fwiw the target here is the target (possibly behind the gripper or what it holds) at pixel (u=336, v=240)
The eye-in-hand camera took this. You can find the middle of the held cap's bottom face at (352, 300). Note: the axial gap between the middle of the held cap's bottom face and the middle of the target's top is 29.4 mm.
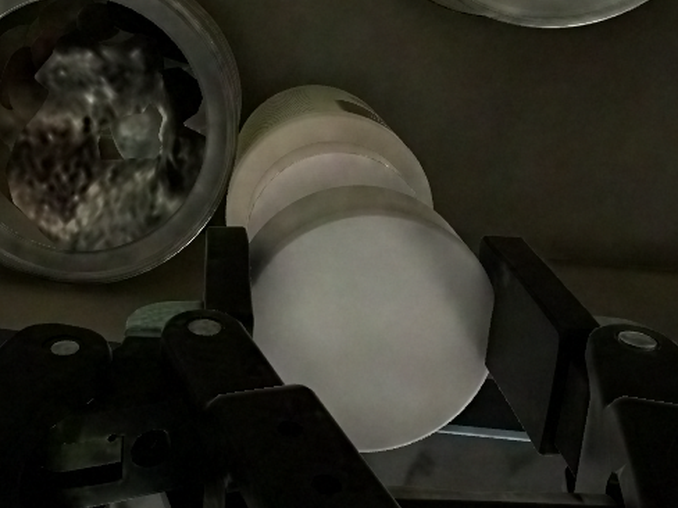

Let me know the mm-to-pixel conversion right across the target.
4.5
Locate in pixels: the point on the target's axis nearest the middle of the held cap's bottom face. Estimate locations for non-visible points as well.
(349, 282)
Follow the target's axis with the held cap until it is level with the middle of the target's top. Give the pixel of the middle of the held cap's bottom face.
(338, 256)
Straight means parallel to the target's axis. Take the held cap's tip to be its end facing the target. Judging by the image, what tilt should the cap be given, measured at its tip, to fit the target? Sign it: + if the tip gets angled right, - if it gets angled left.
2°
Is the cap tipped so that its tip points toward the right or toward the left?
Its tip points toward the left.
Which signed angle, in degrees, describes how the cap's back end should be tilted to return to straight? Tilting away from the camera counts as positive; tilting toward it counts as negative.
-5°
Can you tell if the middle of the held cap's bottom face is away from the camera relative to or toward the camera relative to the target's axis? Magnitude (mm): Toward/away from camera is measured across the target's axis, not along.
Away, 3.6 mm
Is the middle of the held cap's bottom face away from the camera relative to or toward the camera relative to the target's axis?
Away
